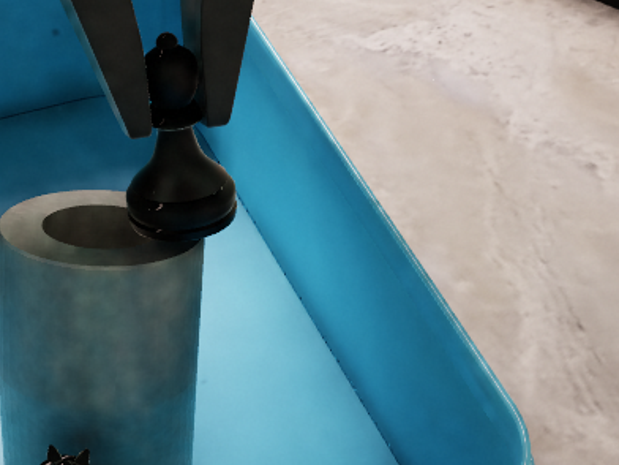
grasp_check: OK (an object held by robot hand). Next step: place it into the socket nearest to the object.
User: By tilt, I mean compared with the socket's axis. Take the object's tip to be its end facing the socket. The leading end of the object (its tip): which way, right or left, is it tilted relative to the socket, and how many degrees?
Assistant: Right, 8°
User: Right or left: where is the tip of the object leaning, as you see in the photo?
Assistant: right
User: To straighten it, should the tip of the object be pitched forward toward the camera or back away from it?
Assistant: The tip should be pitched forward toward the camera.
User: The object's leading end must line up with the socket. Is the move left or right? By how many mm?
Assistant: left, 14.5 mm
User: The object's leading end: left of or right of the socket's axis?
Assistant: right
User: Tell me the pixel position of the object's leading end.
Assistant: (182, 217)
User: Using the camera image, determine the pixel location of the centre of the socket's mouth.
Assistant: (101, 226)
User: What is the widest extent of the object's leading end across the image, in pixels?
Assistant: 109 px
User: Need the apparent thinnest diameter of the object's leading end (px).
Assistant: 50 px
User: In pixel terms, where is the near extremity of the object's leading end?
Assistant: (183, 243)
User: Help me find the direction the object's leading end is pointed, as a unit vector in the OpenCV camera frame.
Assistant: [0.10, 0.86, 0.50]
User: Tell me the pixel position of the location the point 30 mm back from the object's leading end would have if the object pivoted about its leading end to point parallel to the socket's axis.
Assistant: (191, 53)
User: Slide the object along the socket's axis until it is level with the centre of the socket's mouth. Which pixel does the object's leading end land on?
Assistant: (182, 228)
